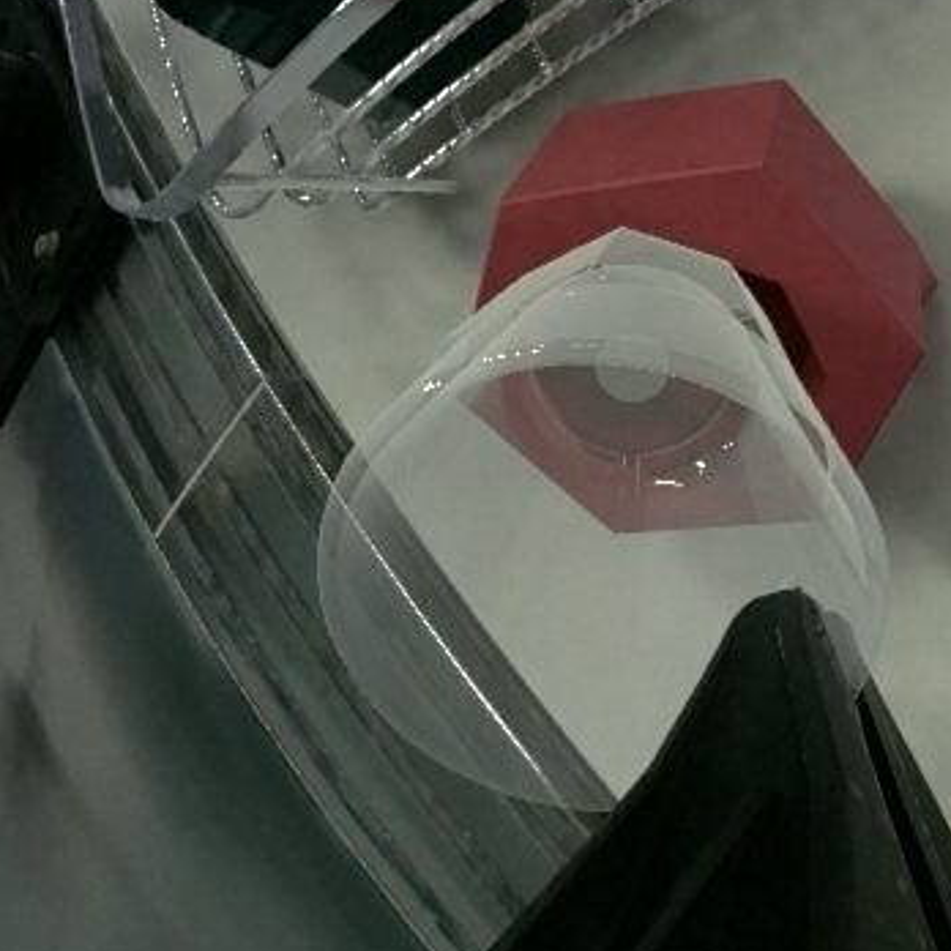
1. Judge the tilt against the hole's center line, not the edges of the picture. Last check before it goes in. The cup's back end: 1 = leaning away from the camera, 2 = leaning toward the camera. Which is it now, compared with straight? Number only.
2

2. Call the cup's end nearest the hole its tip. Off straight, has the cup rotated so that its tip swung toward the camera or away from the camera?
Away from the camera

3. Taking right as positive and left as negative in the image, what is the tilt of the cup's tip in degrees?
-4.4°

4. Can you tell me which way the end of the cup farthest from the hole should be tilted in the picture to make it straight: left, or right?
Left

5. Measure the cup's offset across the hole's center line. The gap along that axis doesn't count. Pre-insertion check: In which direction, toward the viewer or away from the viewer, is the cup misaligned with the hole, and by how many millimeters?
Toward the viewer, 8.2 mm

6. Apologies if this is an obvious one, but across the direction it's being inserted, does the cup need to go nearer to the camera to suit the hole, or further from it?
further

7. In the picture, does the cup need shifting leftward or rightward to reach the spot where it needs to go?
It needs shifting rightward.
